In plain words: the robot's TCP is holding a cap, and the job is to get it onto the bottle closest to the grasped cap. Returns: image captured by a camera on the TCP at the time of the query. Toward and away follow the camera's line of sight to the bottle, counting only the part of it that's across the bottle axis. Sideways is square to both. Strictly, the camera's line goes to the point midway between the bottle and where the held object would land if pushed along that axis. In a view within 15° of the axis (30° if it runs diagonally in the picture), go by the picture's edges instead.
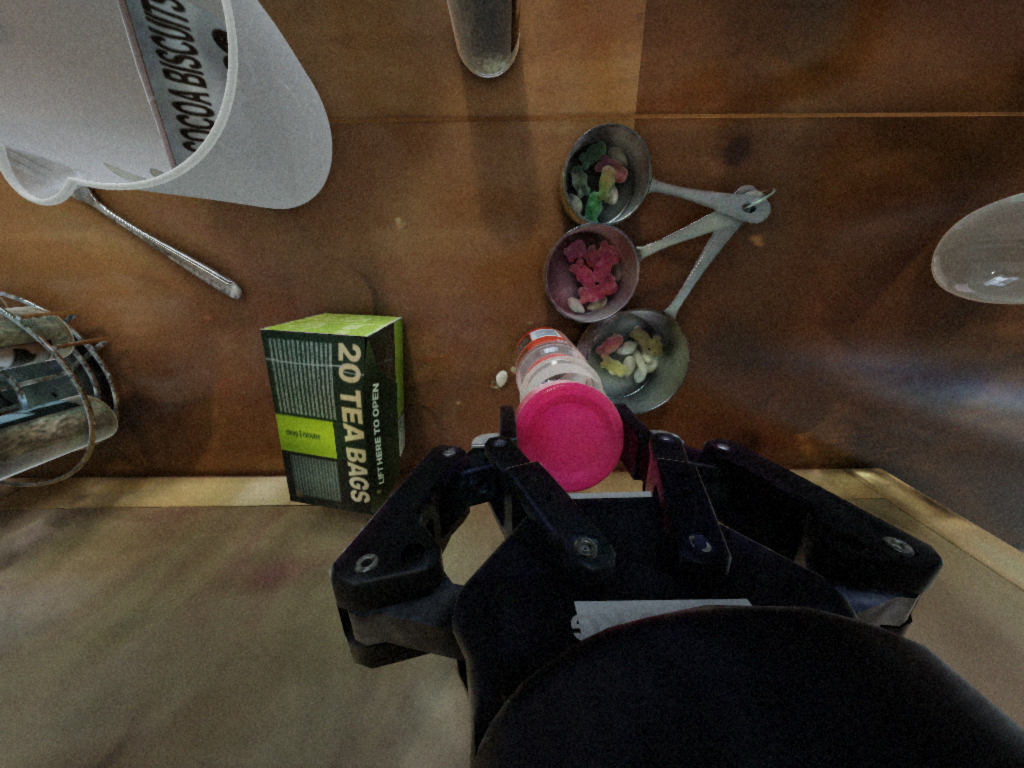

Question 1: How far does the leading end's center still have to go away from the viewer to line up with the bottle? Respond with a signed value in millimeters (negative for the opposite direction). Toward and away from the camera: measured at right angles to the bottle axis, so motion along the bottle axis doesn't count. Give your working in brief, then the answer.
Leading end at (562, 430), bottle at (562, 399)
Gap along the axis ≈ 29.5 mm
Pushed straight on, it lands at (554, 407)
Its miss has a component of 5.3 px away from the viewer
Scale that way ≈ 1.51 px/mm
Offset = 5.3 / 1.51 = 3.5 mm
Final answer: -3.5
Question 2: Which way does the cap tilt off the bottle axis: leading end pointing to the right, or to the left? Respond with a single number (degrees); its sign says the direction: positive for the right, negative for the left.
-7
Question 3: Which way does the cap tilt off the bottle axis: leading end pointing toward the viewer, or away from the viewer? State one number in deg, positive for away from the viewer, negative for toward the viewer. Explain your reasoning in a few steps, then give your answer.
Leading end at (562, 430)
20 mm back along its center line: (570, 438)
If it were straight, that would be at (569, 450)
The difference has a component of 9.8 px toward the viewer
At about 1.89 px/mm, that's 9.8 / 1.89 = 5.2 mm
Its back end leans asin(5.2 / 20) = 15° that way, so its leading end points away from the viewer
Final answer: 15
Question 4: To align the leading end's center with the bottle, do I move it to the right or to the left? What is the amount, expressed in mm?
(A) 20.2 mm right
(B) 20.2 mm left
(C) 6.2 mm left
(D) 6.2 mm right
D
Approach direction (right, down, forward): [-0.01, -0.33, 0.94]
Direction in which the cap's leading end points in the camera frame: [-0.02, -0.05, 1.00]
